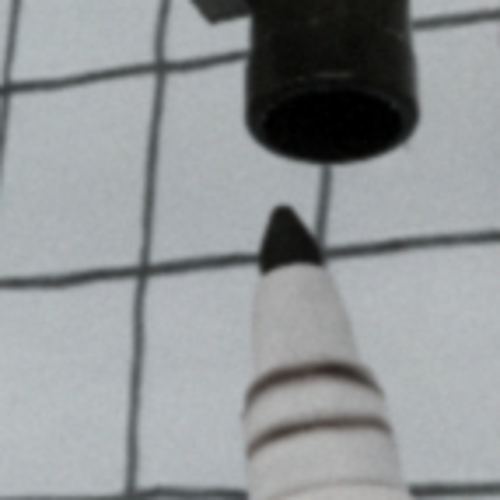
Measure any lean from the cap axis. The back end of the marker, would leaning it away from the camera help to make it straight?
Yes

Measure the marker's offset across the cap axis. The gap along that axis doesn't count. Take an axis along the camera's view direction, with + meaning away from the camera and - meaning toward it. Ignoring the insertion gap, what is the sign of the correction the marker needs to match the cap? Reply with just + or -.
+

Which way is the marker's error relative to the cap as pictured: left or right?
Left

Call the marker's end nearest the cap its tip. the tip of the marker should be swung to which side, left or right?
right
